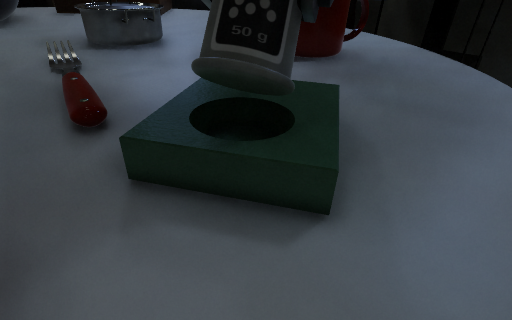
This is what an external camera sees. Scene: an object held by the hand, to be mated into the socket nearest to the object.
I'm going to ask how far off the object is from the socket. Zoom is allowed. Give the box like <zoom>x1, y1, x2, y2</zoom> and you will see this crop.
<zoom>100, 0, 360, 260</zoom>
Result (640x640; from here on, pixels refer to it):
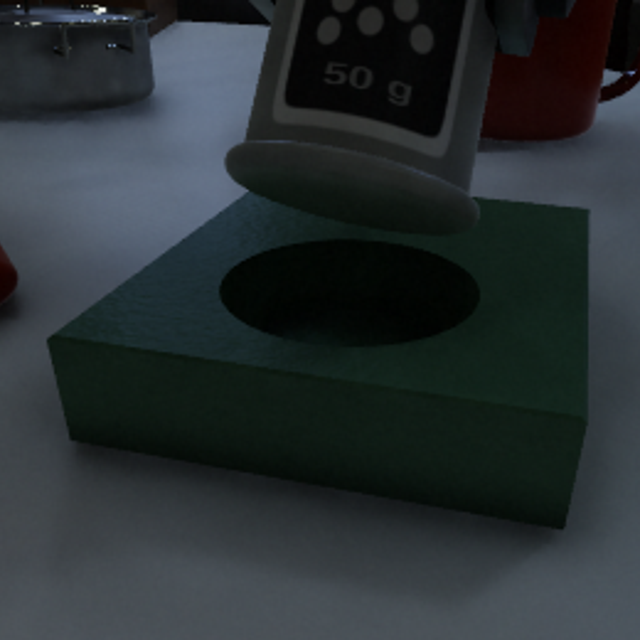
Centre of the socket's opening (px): (350, 285)
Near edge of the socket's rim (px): (350, 346)
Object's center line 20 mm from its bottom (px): (372, 96)
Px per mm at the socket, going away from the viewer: 2.1
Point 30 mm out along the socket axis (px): (352, 123)
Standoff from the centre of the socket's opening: 15.3 mm
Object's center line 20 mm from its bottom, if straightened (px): (351, 89)
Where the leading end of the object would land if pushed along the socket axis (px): (349, 283)
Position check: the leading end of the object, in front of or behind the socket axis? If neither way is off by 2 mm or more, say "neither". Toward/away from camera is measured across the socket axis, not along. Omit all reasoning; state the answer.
neither
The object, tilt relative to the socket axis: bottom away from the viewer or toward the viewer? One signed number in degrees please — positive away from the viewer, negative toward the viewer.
-28
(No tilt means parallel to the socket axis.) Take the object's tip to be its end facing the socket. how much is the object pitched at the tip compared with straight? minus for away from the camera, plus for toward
+28°
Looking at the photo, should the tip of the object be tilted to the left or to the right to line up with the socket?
To the right.
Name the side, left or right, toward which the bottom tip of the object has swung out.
left
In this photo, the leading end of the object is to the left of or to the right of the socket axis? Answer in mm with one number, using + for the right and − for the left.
-0.2
